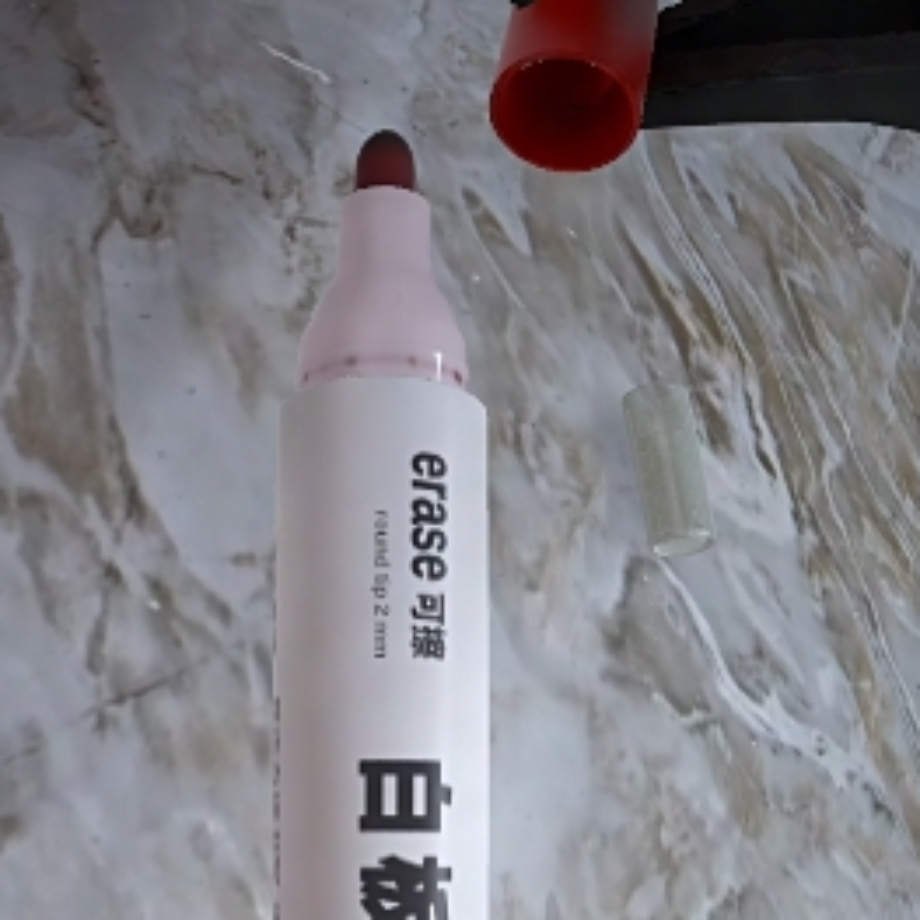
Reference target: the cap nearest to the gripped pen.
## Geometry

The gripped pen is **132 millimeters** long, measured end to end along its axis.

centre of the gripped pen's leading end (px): (386, 132)
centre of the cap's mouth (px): (563, 114)
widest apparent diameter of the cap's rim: 133 px
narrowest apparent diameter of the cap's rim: 104 px
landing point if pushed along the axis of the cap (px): (436, 13)
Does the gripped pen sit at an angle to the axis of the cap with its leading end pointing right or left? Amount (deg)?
13° left
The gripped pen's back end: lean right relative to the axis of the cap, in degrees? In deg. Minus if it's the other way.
13
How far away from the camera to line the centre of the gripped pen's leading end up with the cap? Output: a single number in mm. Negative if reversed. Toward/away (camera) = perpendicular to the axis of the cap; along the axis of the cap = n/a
8.2
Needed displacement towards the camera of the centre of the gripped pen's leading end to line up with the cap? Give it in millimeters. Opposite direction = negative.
-8.2
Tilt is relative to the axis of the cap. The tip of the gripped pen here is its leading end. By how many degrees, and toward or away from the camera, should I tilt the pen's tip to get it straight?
23 degrees, away from the camera.
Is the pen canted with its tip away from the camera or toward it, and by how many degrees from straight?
Tip toward the camera, 23°
